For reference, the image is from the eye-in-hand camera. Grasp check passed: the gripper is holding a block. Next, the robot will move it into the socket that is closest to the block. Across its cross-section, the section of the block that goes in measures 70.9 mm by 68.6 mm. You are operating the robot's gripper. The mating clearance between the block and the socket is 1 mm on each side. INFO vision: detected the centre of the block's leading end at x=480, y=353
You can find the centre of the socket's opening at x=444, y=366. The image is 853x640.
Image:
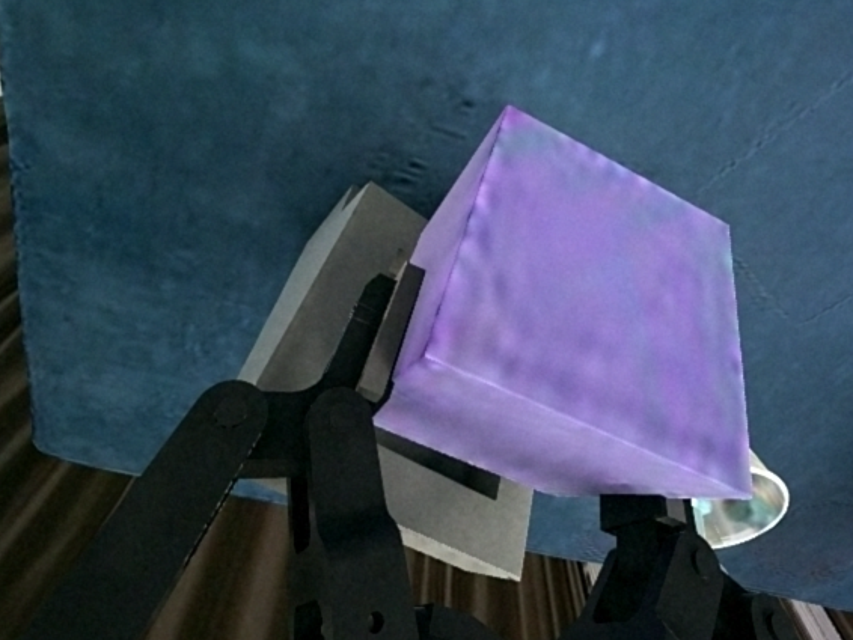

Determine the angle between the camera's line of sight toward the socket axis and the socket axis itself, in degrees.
36 deg
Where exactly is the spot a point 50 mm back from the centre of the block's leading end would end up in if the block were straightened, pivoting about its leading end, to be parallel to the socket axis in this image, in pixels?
x=593, y=314
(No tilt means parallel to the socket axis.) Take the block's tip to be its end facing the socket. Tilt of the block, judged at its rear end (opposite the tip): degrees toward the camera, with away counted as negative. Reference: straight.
13°
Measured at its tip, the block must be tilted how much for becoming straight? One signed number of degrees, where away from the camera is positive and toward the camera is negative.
-13°
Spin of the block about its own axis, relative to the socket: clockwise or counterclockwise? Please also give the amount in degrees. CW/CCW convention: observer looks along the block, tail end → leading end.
counterclockwise, 1 deg
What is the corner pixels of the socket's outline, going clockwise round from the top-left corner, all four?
x=398, y=246, x=527, y=331, x=495, y=502, x=322, y=417
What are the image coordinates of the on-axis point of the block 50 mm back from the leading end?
x=558, y=307
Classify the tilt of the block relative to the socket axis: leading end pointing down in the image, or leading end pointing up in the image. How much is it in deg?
down, 5 deg
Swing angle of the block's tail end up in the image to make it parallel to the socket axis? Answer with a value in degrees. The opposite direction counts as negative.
-5
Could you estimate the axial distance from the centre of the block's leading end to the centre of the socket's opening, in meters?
0.024 m
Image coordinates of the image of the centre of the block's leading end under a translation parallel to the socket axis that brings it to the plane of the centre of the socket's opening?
x=442, y=366
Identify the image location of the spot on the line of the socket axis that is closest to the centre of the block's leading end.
x=482, y=353
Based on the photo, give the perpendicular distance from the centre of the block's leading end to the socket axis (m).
0.001 m
